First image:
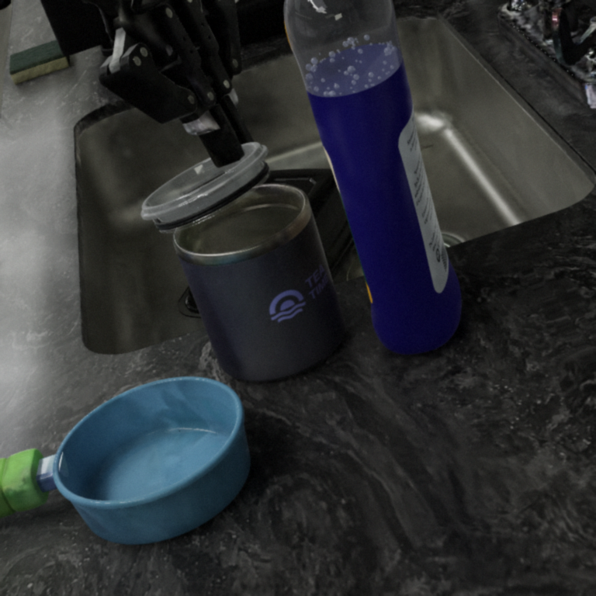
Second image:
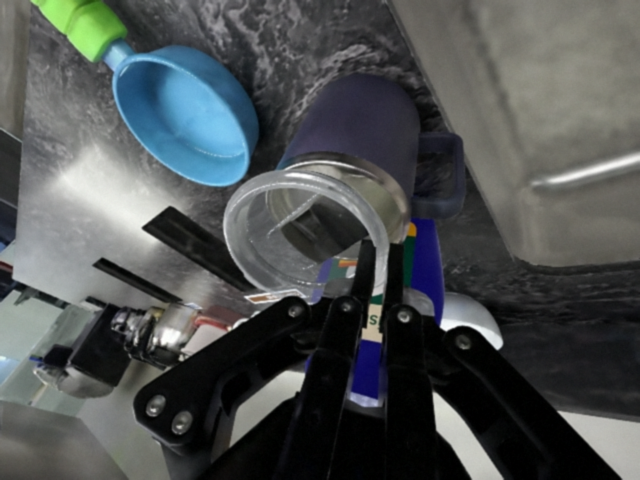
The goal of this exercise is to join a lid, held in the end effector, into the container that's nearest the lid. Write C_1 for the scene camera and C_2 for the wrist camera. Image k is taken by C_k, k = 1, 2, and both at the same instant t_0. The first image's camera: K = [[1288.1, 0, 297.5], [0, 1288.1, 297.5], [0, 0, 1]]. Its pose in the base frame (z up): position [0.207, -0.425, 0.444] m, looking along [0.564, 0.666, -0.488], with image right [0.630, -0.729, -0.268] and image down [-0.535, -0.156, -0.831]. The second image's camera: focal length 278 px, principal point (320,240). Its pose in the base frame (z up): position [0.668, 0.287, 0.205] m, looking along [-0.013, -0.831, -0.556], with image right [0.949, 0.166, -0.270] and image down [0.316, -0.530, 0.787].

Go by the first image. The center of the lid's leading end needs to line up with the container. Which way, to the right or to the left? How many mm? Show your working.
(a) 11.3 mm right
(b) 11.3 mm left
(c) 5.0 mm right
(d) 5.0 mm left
Leading end at (215,201), container at (239,217)
Gap along the axis ≈ 17.5 mm
Pushed straight in, it lands at (223,225)
Its miss has a component of 18.0 px to the left
Scale that way ≈ 1.59 px/mm
Offset = 18.0 / 1.59 = 11.3 mm
Final answer: a
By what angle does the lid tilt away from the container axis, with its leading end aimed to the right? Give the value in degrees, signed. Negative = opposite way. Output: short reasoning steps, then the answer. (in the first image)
Leading end at (215,201)
10 mm back along its center line: (207,187)
If it were straight, that would be at (210,187)
The difference has a component of 2.7 px to the left
At about 1.61 px/mm, that's 2.7 / 1.61 = 1.7 mm
Its tail end leans asin(1.7 / 10) = 10° that way, so its leading end points to the right
Final answer: 10
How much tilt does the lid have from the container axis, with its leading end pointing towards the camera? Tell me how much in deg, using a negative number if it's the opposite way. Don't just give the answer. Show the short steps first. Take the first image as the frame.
If it were straight, the lid would be seen about 66° from end-on
It's seen about 79° from end-on
Its tail end leans 79 - 66 = 13° further from the camera, so its leading end points nearer to the camera
Final answer: 13
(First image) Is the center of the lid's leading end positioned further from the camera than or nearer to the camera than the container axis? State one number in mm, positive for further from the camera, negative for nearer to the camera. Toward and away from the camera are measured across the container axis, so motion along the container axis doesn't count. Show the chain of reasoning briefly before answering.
The first image: leading end at (215,201), container at (239,217)
The second image: leading end at (309,233), container at (333,220)
Let g be the gap along the axis, d the offset away from the first image's camera, and s the offset to the right in the first image
s ≈ -11.3 mm
In the first image it looks 14.5 mm out along the axis: 0.91 g + 0.42 d = 14.5
In the second image it looks 10.8 mm out along the axis: 0.78 g - 0.48 d + 0.39 s = 10.8
Solving: g = 17.5 mm, d = -3.3 mm
Final answer: -3.3
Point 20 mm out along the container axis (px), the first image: (230,190)
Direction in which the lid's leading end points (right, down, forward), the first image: [0.46, 0.84, 0.29]
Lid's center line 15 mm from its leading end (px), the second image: (302,250)
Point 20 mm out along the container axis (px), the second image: (324,246)
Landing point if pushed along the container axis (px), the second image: (317,210)
